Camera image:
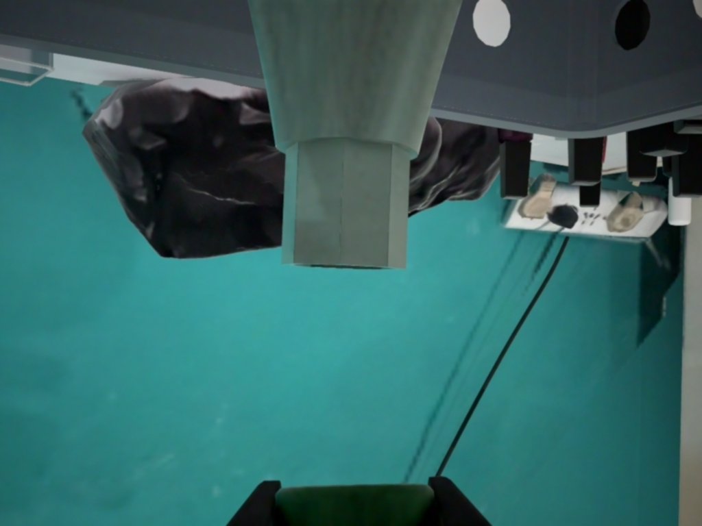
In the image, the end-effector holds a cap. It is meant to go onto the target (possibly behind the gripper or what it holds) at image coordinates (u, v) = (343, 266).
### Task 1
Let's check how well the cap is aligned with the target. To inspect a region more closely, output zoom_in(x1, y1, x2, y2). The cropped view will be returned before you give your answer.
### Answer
zoom_in(110, 106, 530, 526)
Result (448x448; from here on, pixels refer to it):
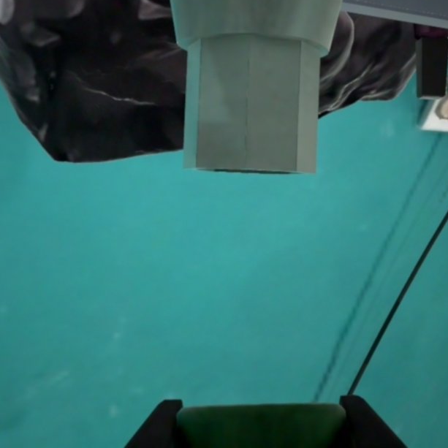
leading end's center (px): [260, 404]
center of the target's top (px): [249, 171]
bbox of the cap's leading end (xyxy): [175, 402, 345, 406]
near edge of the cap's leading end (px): [260, 403]
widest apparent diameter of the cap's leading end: 170 px
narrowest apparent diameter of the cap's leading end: 2 px
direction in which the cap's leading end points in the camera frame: [-0.02, -0.95, 0.30]
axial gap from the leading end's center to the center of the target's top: 31.2 mm
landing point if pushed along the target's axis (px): [269, 172]
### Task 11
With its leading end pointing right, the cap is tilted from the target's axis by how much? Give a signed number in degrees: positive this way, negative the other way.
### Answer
-3.4
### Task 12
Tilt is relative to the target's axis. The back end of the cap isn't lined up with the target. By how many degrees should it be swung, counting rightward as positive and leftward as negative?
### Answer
-3.4°
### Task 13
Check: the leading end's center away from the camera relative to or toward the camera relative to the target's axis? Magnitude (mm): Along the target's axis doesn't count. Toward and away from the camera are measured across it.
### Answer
Hard to tell from this view: somewhere between 8.0 mm toward and 8.0 mm away. I'd look again from closer, or from another side.
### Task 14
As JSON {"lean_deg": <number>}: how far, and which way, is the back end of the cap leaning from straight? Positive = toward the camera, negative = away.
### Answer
{"lean_deg": 15.2}
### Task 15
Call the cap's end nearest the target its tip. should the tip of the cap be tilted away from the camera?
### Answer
no
